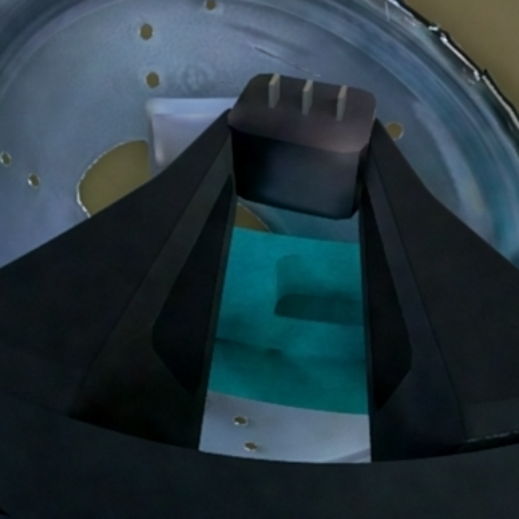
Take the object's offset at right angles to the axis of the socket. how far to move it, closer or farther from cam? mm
closer, 10 mm
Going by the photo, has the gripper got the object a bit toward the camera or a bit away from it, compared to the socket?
A bit away from the camera, 10 mm.
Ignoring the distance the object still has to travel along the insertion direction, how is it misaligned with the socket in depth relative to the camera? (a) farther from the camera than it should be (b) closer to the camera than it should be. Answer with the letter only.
a
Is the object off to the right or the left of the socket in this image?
The left
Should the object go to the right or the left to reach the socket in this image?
The right
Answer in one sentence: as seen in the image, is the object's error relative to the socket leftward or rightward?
Its error is leftward.
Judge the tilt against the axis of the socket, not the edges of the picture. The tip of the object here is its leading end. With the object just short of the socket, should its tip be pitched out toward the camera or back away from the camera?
Out toward the camera
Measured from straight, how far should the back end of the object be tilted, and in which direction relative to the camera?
13.3°, away from the camera
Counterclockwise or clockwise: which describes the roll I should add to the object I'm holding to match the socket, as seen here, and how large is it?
Counterclockwise, 4.3°.
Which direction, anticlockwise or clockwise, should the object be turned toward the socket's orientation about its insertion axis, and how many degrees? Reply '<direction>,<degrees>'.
anticlockwise,4.3
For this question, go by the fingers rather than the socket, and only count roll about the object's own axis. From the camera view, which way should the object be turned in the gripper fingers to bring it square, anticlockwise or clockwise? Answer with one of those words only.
anticlockwise
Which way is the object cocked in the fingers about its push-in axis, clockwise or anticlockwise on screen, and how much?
clockwise, 11.4°
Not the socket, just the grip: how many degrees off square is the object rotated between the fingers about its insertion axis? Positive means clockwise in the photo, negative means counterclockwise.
11.4°
